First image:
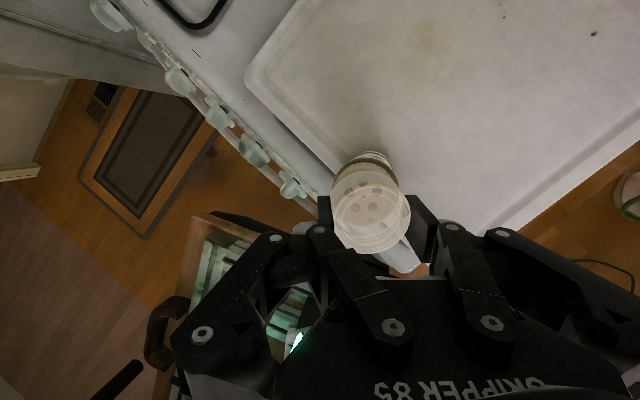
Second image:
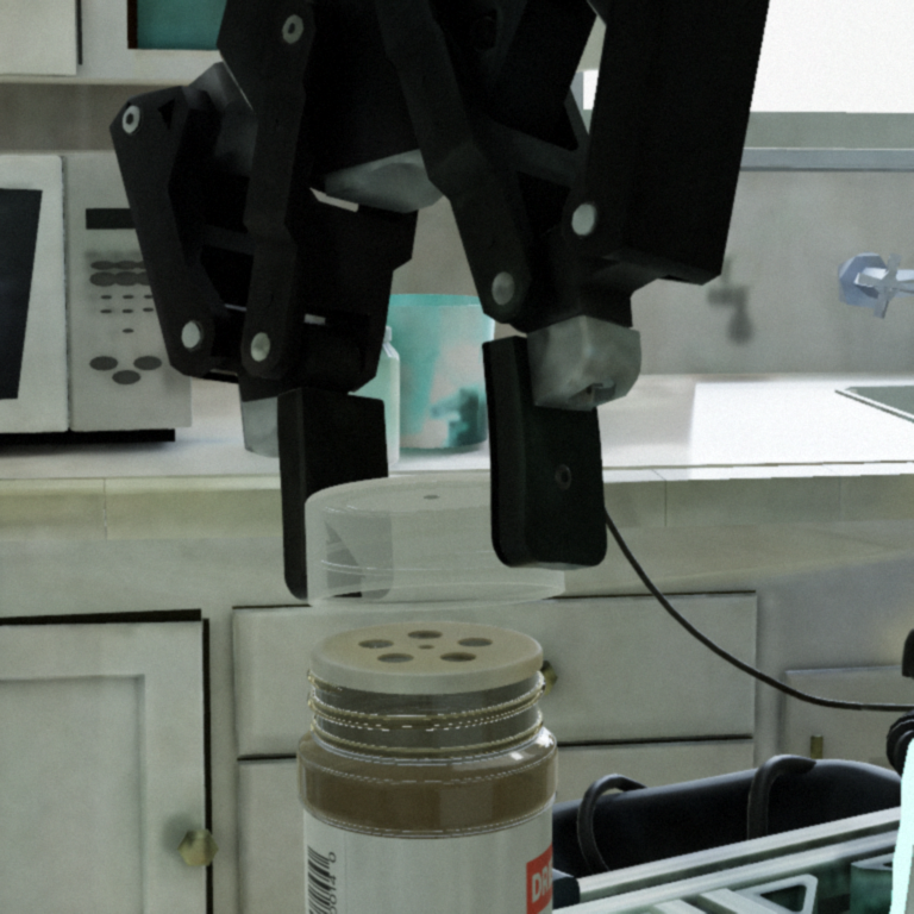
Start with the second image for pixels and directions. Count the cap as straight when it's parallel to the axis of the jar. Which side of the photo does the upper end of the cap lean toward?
The left.

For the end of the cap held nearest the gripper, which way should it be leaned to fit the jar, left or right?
right

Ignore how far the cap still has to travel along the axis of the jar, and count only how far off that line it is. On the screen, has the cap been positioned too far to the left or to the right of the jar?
It has been positioned too far to the right.

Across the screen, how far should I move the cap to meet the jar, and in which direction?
1.9 mm to the left

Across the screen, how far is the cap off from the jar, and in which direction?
1.9 mm to the right

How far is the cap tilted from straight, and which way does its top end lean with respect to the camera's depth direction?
18 degrees, top end away from the camera

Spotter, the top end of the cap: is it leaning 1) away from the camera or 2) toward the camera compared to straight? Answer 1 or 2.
1

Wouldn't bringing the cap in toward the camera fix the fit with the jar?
Yes
